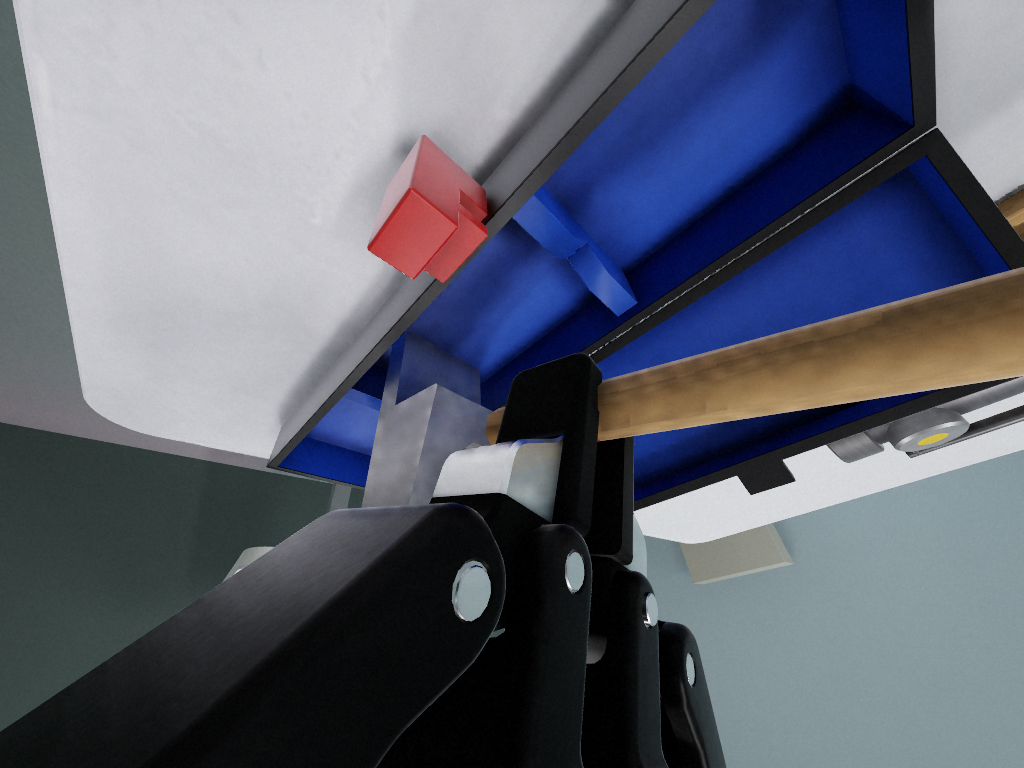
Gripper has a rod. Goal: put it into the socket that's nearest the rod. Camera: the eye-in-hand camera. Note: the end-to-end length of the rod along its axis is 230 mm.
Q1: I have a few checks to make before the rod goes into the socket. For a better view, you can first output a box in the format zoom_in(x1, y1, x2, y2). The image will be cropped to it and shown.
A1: zoom_in(420, 370, 570, 520)
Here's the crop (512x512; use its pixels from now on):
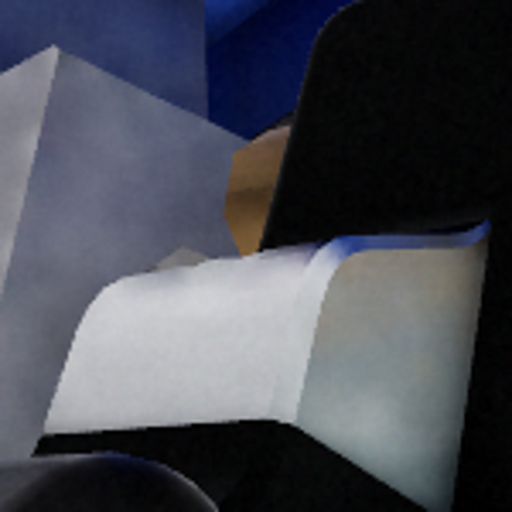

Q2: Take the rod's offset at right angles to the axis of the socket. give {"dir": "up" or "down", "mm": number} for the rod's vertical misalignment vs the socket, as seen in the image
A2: {"dir": "up", "mm": 7.5}

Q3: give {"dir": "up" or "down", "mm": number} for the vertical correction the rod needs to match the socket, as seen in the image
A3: {"dir": "down", "mm": 7.5}

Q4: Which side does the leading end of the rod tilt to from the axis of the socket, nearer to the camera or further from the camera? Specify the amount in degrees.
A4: 4° nearer

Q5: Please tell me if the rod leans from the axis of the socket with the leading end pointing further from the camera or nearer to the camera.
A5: nearer
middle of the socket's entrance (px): (195, 328)
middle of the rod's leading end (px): (272, 212)
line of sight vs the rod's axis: 48°
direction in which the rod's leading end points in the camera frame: [-0.75, 0.24, 0.61]
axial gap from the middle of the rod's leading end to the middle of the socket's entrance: 12.7 mm
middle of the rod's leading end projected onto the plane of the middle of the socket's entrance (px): (175, 242)
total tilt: 6°
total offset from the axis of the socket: 7.5 mm
